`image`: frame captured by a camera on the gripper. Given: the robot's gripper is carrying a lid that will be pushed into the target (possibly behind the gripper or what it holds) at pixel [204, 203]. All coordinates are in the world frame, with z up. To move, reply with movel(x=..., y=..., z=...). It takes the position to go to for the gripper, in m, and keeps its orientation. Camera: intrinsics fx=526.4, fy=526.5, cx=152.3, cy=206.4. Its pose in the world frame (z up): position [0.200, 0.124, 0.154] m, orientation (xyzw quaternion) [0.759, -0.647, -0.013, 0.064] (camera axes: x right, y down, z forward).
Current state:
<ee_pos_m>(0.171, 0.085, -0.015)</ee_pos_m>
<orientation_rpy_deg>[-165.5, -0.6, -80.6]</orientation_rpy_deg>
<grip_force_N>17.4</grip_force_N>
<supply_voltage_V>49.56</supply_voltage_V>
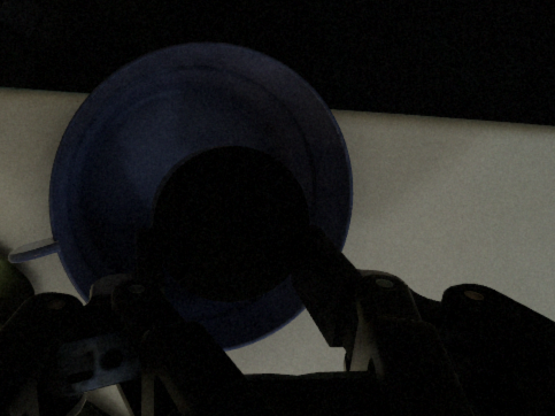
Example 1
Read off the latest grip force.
17.4 N
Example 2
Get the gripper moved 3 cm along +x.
movel(x=0.201, y=0.085, z=-0.015)
